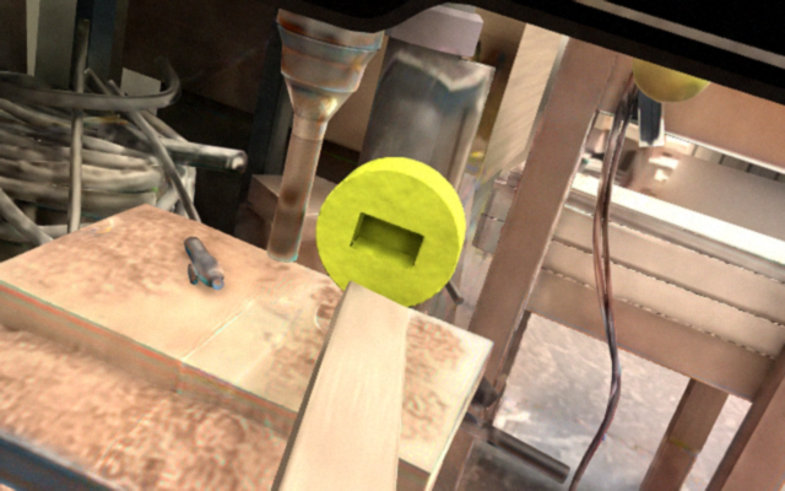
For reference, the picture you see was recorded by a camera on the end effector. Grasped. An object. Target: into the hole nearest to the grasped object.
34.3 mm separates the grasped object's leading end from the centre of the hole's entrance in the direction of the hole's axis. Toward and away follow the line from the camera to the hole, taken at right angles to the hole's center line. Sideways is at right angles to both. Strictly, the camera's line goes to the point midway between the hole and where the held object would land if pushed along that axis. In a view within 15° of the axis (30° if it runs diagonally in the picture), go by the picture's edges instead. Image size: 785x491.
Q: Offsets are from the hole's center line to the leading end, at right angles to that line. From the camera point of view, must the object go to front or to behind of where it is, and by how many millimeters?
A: To front, 15.8 mm

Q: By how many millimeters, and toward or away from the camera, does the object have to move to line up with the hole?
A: 15.8 mm toward the camera.

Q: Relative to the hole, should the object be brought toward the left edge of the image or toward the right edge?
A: It should be brought toward the left edge.

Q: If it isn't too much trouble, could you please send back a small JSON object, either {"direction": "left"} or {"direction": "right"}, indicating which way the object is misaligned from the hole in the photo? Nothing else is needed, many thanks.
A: {"direction": "right"}

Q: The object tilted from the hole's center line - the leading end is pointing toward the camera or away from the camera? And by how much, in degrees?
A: Away, 7°

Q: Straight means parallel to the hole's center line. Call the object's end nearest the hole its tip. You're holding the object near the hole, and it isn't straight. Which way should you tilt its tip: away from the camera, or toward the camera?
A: toward

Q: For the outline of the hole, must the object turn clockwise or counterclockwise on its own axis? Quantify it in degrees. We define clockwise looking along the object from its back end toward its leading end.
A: Counterclockwise, 7°

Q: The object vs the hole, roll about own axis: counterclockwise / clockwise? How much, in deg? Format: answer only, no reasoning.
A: Clockwise, 7°

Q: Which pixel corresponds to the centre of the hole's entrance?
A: [386, 241]

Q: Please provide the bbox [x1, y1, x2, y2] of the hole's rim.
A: [349, 211, 424, 270]

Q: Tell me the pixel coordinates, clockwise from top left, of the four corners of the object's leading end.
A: [349, 279], [410, 308], [394, 339], [334, 310]

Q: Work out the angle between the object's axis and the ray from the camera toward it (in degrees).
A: 21°

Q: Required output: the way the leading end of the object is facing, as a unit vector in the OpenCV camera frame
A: [0.05, -0.27, 0.96]

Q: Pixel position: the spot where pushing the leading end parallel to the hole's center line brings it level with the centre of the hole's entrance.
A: [388, 279]

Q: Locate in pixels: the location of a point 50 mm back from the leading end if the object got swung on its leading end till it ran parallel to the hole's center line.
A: [341, 367]
